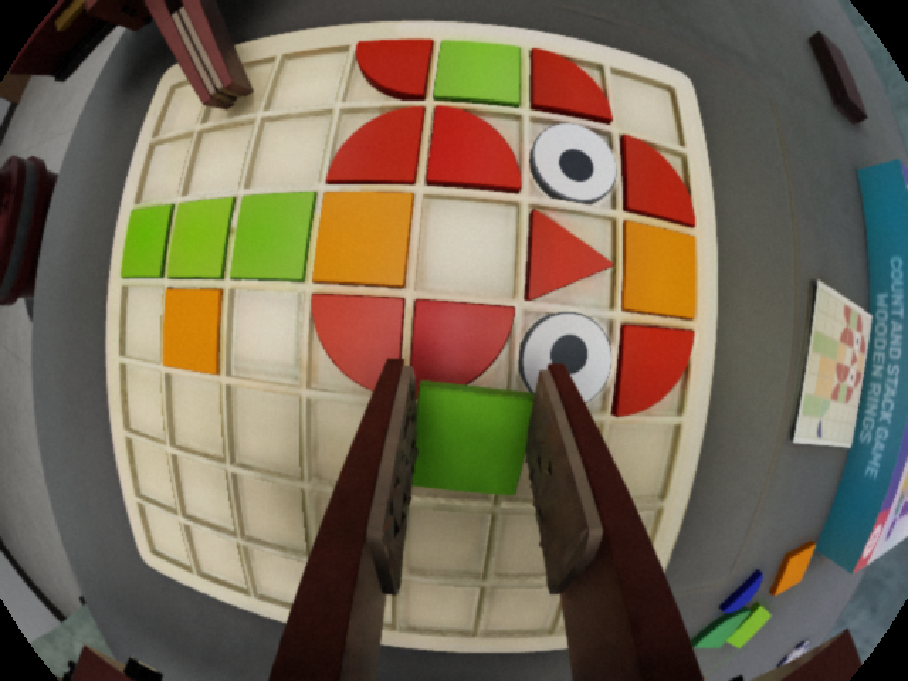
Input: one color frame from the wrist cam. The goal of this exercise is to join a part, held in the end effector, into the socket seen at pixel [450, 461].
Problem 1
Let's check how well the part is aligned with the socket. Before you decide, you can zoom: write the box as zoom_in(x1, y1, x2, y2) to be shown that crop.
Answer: zoom_in(380, 340, 650, 610)
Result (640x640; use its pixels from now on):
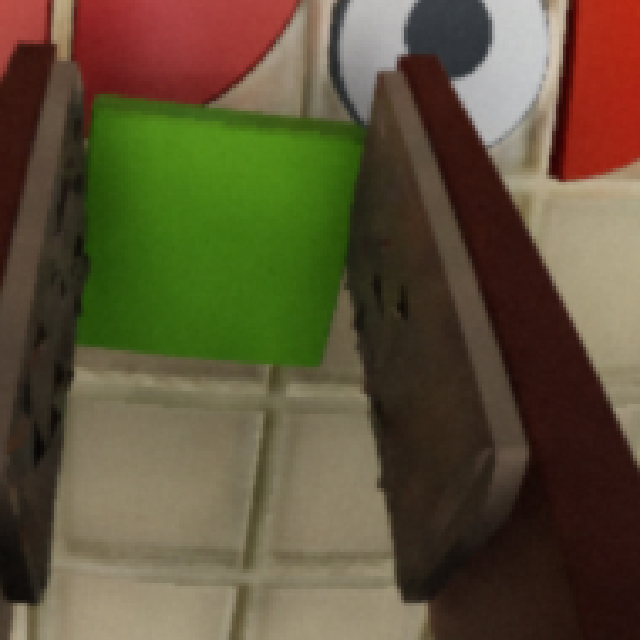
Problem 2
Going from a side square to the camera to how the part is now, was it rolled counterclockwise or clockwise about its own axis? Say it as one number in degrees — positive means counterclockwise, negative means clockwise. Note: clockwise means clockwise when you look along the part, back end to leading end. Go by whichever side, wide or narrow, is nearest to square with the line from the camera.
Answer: -12
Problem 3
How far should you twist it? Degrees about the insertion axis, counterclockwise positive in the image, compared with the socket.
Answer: +2
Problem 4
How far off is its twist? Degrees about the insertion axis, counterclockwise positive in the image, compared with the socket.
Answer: -2
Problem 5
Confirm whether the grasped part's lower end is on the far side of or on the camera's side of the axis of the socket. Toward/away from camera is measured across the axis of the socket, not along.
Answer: Camera's side
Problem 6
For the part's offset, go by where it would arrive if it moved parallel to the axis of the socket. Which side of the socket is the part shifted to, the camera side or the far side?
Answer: The camera side, 10.1 mm.
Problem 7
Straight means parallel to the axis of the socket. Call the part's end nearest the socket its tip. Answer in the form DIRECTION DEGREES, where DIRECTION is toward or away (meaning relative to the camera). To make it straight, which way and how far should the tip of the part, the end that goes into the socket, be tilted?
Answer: away 10
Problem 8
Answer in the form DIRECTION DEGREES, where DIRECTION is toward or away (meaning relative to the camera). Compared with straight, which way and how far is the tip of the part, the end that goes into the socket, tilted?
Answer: toward 10
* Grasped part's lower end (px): [212, 230]
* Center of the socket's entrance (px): [167, 287]
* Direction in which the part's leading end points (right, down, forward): [0.00, -0.20, 0.98]
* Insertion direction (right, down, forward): [0.01, -0.04, 1.00]
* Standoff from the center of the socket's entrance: 10.4 mm
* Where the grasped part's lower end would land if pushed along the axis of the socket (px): [209, 202]
